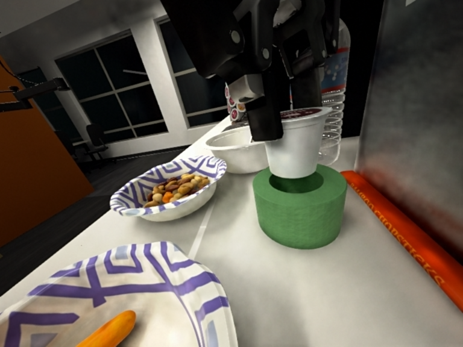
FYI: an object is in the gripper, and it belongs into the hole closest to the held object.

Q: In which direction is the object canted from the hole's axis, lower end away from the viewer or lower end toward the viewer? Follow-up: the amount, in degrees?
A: Toward, 1 degree
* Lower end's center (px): (291, 168)
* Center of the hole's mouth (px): (294, 178)
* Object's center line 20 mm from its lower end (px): (291, 146)
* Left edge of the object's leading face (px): (270, 169)
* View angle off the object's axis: 64 degrees
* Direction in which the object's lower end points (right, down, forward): [0.19, 0.89, 0.42]
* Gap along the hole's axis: 9.1 mm
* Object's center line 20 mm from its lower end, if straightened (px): (291, 146)
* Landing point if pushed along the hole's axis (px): (292, 178)
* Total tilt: 1 degree
